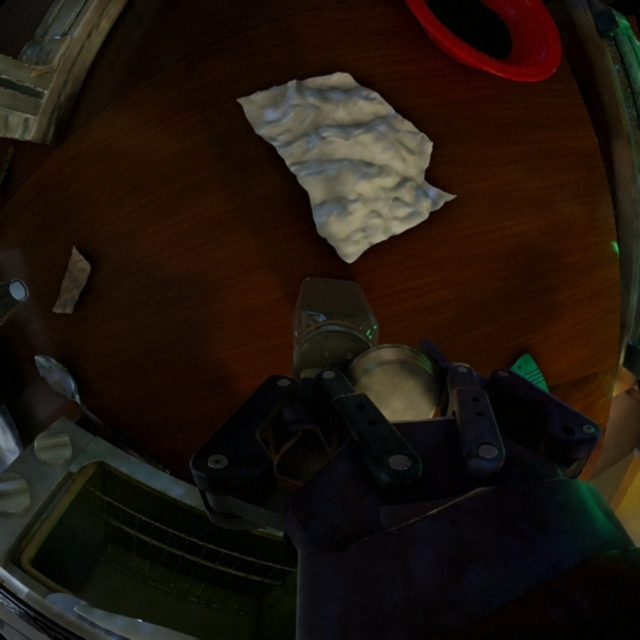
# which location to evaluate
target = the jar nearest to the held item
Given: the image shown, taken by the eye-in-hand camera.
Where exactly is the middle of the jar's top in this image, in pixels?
[336, 374]

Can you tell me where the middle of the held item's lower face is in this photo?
[389, 388]

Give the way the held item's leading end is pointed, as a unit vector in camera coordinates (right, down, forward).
[0.00, -0.38, 0.93]

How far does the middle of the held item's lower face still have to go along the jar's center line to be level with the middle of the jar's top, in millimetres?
2.5 mm

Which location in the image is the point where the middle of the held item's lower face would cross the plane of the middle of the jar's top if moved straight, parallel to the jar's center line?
[388, 385]

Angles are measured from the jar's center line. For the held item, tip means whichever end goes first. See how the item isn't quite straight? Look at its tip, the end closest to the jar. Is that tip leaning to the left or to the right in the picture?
Right

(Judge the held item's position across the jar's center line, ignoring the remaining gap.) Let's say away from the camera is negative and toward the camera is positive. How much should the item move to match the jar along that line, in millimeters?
+14.0 mm

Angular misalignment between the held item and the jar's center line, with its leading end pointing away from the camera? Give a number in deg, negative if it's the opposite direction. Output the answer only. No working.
-4
